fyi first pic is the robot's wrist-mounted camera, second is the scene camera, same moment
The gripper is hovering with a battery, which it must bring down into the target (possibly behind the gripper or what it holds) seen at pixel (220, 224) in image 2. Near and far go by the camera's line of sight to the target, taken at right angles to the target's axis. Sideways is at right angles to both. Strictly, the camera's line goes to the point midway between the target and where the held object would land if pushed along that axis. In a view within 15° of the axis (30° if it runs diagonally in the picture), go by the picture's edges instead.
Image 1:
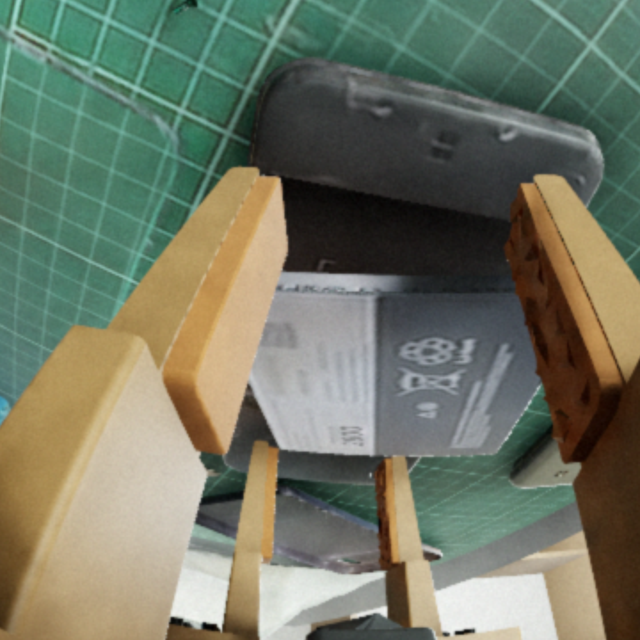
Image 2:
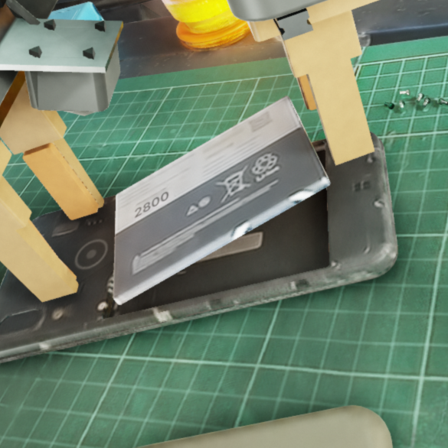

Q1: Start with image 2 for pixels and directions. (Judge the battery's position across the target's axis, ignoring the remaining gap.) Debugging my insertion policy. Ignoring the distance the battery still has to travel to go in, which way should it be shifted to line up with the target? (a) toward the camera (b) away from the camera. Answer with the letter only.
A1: b
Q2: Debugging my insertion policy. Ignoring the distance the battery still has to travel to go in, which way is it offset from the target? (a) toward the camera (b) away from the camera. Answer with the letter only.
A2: a
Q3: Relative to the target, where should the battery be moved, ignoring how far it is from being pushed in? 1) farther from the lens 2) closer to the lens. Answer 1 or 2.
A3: 1
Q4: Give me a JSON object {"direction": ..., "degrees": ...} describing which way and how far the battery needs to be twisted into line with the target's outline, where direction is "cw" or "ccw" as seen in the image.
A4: {"direction": "cw", "degrees": 14}
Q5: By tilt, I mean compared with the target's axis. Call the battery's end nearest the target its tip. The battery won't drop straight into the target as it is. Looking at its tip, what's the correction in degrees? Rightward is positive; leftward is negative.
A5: -6°
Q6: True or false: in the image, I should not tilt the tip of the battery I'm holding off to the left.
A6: False
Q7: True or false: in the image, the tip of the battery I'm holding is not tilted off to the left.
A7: True
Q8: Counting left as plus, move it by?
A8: 3.5 mm
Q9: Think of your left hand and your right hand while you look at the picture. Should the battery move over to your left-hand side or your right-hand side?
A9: It should move over to the left-hand side.
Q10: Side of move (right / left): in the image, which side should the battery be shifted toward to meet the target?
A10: Left
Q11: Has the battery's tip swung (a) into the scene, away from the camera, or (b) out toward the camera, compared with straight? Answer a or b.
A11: b
